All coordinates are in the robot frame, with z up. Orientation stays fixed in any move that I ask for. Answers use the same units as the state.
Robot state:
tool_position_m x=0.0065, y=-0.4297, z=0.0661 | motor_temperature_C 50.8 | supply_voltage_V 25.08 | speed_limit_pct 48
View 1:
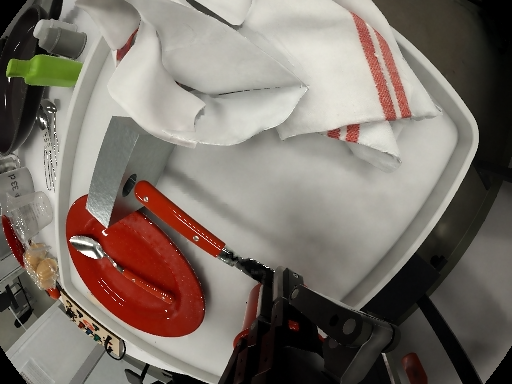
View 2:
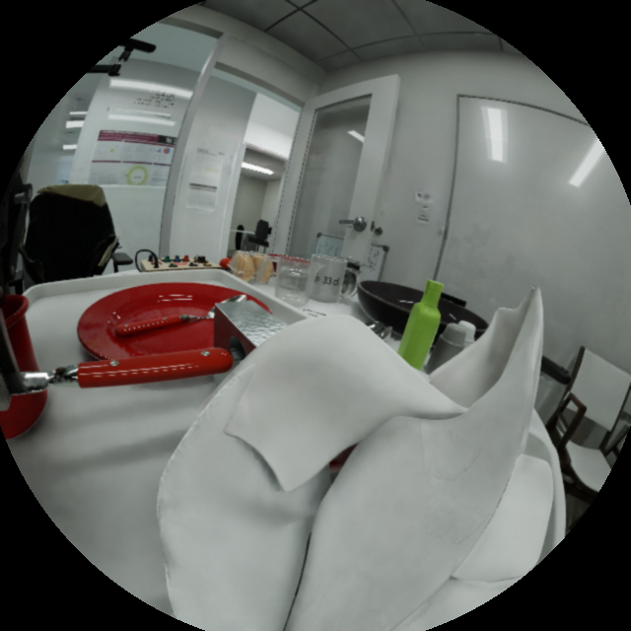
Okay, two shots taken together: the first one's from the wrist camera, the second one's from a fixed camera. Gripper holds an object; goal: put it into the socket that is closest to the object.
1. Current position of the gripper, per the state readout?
x=0.0065, y=-0.4297, z=0.0661
